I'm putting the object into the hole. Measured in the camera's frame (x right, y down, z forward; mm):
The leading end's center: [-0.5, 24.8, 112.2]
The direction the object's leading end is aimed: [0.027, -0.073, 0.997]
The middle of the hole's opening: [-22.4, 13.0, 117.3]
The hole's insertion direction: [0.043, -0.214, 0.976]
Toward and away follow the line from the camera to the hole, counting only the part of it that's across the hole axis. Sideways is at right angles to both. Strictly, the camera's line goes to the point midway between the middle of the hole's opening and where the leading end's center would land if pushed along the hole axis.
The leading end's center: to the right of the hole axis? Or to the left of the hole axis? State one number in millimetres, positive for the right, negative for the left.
24

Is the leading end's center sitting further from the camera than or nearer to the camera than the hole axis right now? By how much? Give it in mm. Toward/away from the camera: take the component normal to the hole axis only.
further, 2 mm

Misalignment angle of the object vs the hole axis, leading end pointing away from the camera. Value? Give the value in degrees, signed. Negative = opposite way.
8
